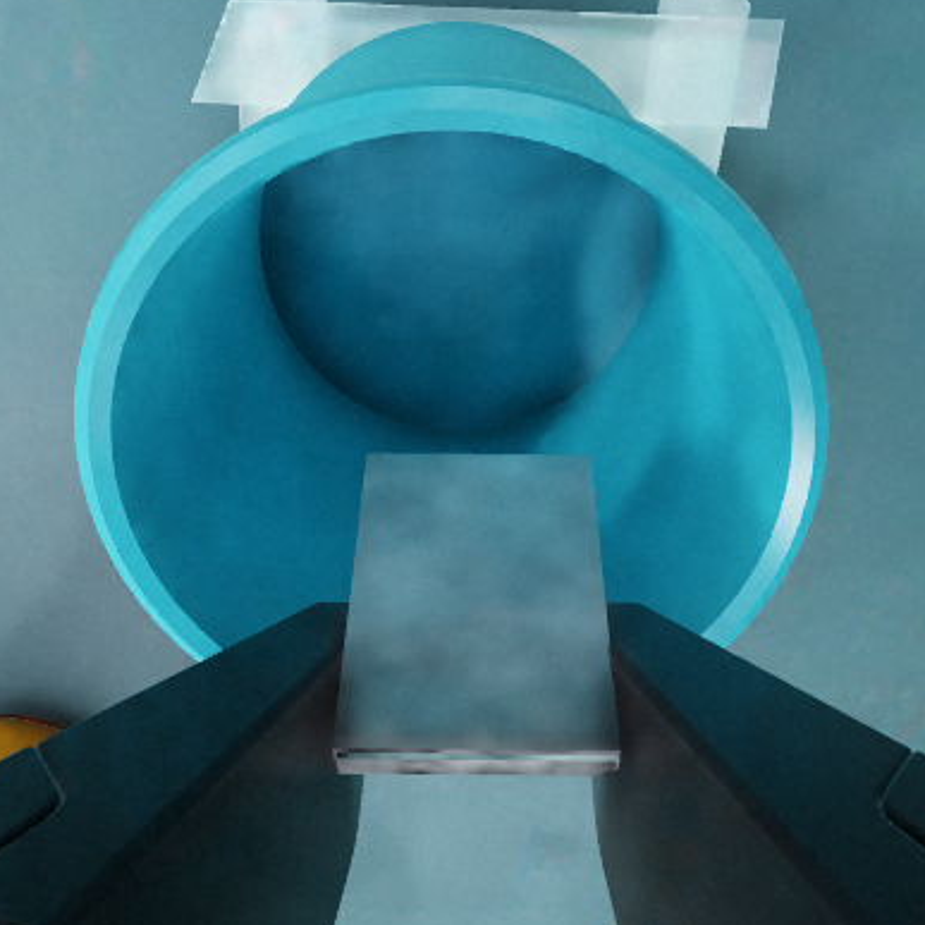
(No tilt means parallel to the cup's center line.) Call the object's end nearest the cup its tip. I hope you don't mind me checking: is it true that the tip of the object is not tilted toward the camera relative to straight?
No
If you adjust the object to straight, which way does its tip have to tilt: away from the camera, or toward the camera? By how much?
Away from the camera, 10 degrees
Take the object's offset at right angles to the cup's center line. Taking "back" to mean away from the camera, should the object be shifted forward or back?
forward
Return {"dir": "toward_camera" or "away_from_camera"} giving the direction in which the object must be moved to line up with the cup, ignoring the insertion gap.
{"dir": "toward_camera"}
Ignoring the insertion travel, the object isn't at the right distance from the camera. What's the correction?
Bring it closer to the camera.
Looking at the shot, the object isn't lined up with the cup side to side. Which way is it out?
Right
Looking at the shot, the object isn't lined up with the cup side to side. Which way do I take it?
Left
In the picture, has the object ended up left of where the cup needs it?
No
